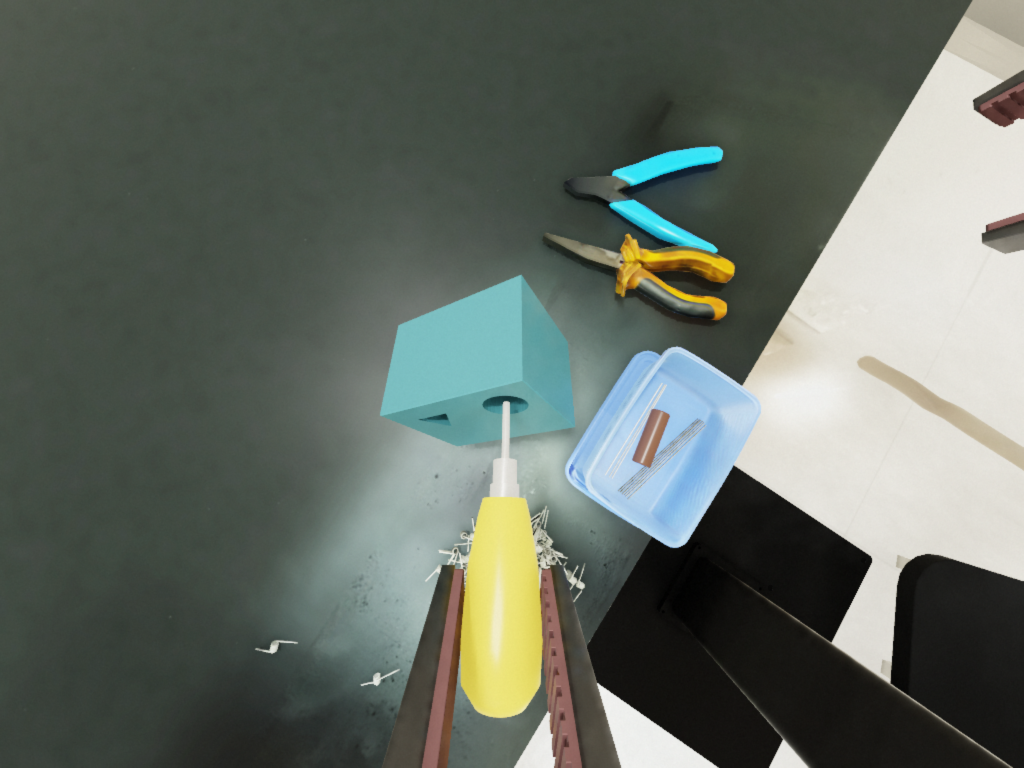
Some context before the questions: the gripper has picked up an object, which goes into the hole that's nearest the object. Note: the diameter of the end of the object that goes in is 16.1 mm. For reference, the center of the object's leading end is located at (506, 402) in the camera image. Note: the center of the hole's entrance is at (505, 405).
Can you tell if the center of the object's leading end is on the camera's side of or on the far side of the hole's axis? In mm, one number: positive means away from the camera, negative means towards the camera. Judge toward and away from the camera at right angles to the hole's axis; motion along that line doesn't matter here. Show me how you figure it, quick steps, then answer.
Leading end at (506, 402), hole at (505, 405)
Gap along the axis ≈ 2.1 mm
Pushed straight in, it lands at (506, 398)
Its miss has a component of 7.4 px towards the camera
Scale that way ≈ 0.93 px/mm
Offset = 7.4 / 0.93 = 8.0 mm
=> -8.0
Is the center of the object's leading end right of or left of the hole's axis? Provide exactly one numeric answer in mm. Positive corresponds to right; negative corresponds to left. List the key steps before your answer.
Leading end at (506, 402), hole at (505, 405)
Gap along the axis ≈ 2.1 mm
Pushed straight in, it lands at (506, 398)
Its miss has a component of 0.9 px right
Scale that way ≈ 2.31 px/mm
Offset = 0.9 / 2.31 = 0.4 mm
=> +0.4
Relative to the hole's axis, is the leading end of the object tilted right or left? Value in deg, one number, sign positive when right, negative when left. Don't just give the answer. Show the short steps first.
Leading end at (506, 402)
50 mm back along its center line: (503, 534)
If it were straight, that would be at (504, 534)
The difference has a component of 0.9 px left
At about 2.85 px/mm, that's 0.9 / 2.85 = 0.3 mm
Its back end leans asin(0.3 / 50) = 0° that way
=> 0
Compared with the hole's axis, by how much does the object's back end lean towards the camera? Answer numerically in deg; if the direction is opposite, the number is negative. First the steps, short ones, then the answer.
If it were straight, the object would be seen about 66° from end-on
It's seen about 69° from end-on
Its back end leans 69 - 66 = 3° away from the camera, so its leading end points towards the camera
=> -3
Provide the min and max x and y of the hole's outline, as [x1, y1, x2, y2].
[482, 395, 528, 414]
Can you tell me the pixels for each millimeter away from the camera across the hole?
0.9
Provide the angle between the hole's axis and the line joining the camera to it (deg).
67°
